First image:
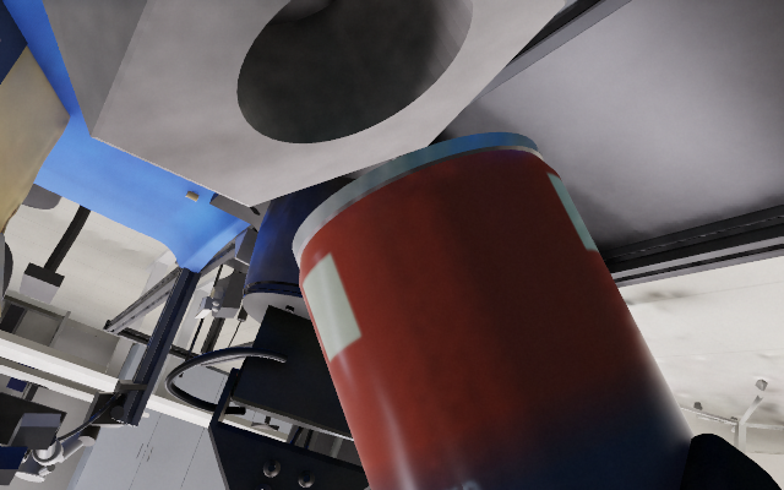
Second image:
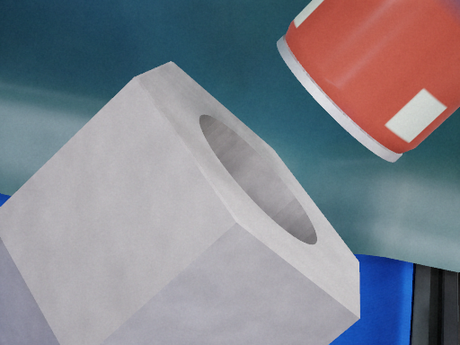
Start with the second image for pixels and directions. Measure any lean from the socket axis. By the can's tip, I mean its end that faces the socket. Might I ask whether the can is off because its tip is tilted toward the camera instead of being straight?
No
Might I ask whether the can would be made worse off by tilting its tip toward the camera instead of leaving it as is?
No
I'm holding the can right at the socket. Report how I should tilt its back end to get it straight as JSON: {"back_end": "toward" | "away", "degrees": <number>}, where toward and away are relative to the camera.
{"back_end": "away", "degrees": 4}
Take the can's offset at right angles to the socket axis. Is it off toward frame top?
Yes
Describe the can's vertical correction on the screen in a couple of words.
Move it down
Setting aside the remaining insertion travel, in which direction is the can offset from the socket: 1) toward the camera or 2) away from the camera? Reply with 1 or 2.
1
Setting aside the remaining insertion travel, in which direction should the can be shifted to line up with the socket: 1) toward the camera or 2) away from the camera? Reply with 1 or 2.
2
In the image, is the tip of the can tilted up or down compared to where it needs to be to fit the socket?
down
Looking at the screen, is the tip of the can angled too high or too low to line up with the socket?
Too low
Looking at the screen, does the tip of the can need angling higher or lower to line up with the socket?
Higher
